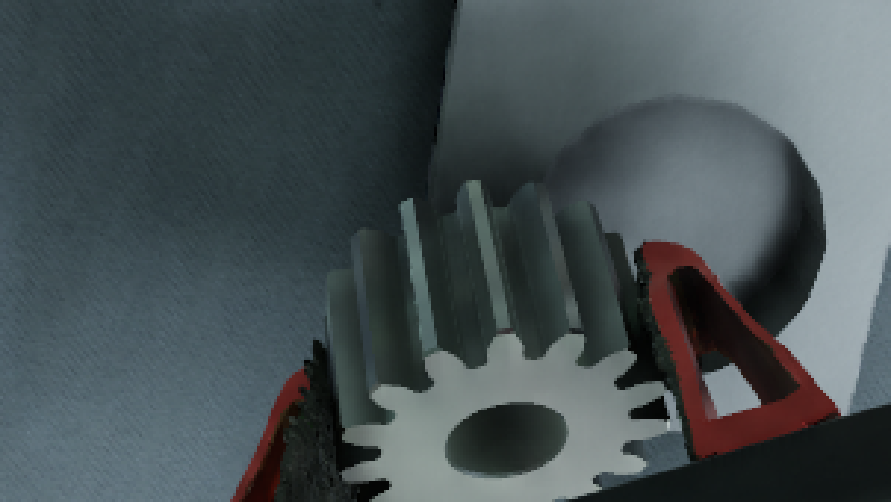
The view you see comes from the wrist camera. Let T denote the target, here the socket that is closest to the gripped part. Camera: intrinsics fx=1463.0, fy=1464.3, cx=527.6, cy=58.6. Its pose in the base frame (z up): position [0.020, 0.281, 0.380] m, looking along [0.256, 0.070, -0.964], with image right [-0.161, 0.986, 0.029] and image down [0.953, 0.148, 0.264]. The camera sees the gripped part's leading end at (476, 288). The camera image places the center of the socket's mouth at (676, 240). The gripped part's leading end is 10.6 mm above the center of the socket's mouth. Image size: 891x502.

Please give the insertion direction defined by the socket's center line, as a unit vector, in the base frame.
[0.00, 0.00, -1.00]
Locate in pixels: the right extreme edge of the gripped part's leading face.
(626, 255)
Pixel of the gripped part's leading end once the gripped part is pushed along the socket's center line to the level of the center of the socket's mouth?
(476, 258)
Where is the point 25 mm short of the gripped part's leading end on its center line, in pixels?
(506, 439)
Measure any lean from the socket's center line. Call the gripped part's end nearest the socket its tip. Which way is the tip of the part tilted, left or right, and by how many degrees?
Left, 5 degrees
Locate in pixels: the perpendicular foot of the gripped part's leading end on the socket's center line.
(686, 269)
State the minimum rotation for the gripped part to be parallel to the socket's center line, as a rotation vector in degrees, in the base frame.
[13, -23, 0]
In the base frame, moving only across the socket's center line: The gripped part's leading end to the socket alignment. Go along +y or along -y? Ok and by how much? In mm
+y, 28.1 mm
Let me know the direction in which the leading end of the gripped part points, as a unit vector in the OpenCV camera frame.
[-0.18, -0.63, 0.75]
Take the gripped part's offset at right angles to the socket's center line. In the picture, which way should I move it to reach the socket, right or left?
right
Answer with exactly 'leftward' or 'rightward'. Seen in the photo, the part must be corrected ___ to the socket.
rightward
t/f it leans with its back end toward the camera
false
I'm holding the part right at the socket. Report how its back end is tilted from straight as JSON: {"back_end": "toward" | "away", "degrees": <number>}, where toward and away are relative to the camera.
{"back_end": "away", "degrees": 26}
